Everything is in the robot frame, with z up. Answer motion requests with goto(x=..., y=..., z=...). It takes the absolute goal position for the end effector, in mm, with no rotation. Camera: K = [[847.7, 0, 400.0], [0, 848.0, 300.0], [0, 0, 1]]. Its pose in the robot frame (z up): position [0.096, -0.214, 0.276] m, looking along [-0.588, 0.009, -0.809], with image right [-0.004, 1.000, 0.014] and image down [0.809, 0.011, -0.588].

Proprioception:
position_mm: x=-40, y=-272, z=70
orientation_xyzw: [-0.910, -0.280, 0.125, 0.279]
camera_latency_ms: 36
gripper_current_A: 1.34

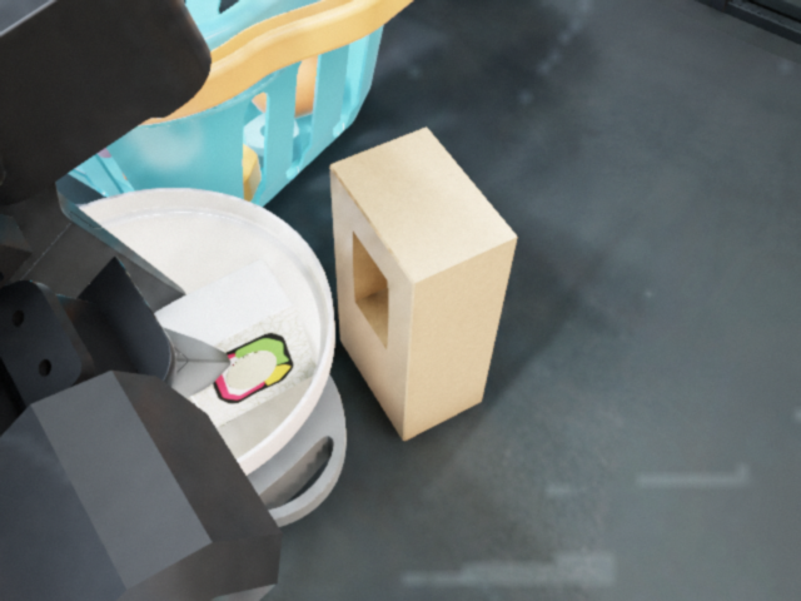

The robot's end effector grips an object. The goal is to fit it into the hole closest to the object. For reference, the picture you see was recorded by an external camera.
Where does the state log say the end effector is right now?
x=-40, y=-272, z=70
